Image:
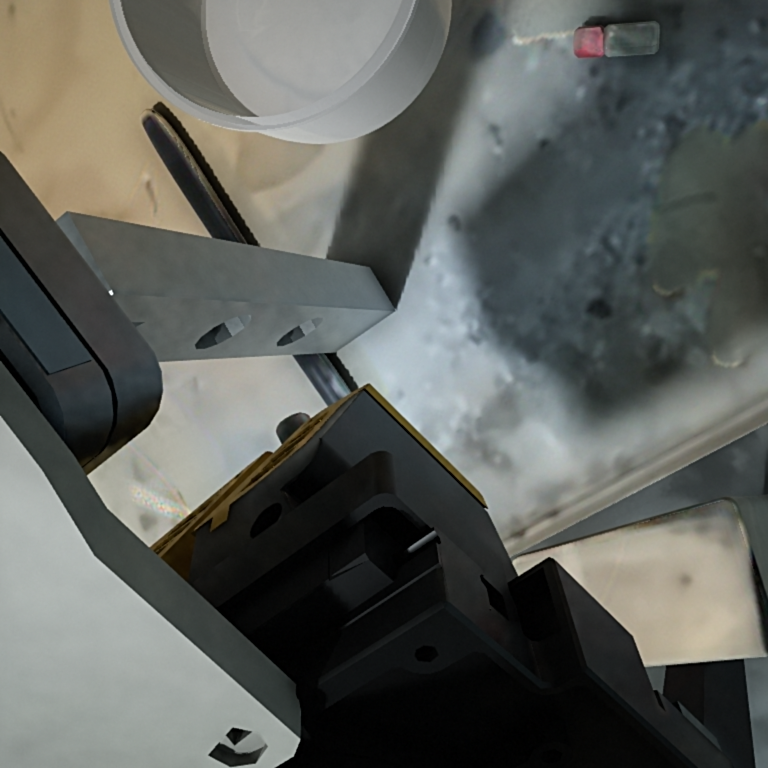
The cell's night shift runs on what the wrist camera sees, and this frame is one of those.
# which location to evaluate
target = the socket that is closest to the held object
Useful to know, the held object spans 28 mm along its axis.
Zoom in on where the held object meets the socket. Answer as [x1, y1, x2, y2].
[140, 250, 360, 470]
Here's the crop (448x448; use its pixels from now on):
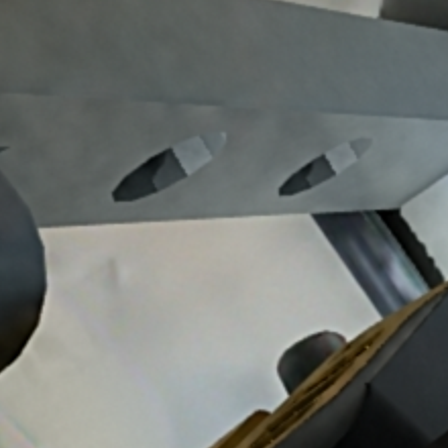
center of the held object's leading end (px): (306,348)
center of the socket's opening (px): (169,167)
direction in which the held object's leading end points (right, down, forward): [-0.48, -0.82, 0.33]
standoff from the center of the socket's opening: 25.0 mm
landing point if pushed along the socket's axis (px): (193,152)
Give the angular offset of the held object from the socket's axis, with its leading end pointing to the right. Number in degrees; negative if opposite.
2
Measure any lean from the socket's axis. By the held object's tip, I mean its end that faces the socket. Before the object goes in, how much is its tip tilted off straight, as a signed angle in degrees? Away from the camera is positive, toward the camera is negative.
+11°
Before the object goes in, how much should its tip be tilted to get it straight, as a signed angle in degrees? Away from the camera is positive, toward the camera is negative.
-11°
